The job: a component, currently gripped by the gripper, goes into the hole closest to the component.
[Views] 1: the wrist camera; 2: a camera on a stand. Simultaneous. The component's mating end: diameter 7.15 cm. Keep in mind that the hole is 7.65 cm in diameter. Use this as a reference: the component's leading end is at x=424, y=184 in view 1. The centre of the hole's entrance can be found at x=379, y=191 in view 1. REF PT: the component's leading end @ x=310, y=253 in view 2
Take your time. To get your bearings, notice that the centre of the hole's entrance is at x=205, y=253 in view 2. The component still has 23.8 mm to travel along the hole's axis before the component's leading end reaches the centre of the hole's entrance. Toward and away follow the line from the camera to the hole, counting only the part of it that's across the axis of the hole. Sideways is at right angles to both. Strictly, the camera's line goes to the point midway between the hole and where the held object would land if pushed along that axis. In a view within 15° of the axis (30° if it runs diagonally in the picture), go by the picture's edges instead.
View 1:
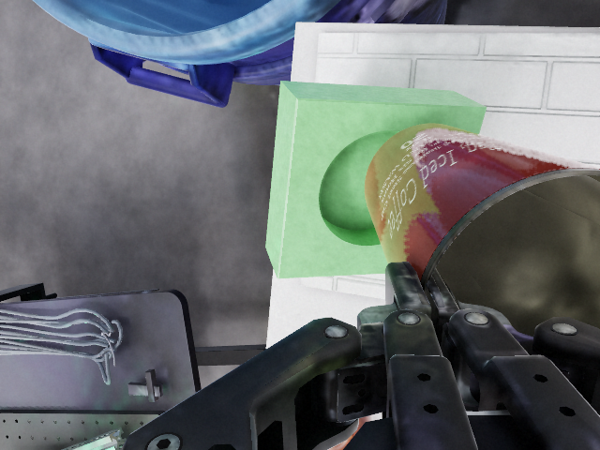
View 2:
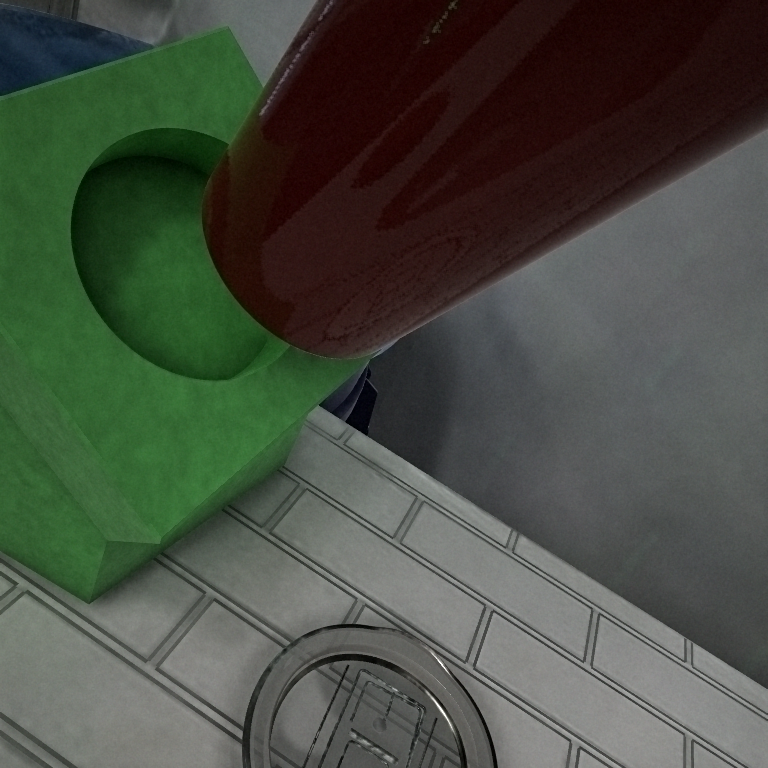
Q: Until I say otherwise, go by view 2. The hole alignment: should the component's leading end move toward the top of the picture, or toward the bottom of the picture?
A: up
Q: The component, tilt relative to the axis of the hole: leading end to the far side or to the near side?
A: near side
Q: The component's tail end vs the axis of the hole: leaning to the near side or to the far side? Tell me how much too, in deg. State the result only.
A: far side, 7°
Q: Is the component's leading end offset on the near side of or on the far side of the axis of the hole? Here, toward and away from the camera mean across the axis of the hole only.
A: far side
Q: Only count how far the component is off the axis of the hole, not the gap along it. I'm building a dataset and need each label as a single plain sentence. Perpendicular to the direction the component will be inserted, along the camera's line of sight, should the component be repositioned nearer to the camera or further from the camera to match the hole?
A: It should be repositioned nearer to the camera.
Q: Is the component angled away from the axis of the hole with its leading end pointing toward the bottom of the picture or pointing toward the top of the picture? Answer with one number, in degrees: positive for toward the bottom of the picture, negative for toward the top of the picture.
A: 12
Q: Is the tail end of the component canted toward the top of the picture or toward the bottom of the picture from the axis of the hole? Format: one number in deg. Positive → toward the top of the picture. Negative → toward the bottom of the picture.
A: 12
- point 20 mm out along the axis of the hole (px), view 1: x=392, y=205
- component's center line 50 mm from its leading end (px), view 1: x=455, y=213
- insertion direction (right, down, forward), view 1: [-0.24, -0.47, 0.85]
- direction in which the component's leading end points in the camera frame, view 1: [-0.06, -0.34, 0.94]
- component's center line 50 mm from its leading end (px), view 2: x=421, y=147
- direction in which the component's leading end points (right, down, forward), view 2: [-0.61, 0.38, 0.70]
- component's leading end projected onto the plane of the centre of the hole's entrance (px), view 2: x=267, y=274
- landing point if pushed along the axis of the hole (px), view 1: x=406, y=168
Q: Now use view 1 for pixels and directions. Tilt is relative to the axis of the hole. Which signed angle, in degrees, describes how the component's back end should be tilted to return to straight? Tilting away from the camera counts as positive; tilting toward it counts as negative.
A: +14°
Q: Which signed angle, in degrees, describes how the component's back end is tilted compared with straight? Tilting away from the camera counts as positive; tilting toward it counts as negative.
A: -14°
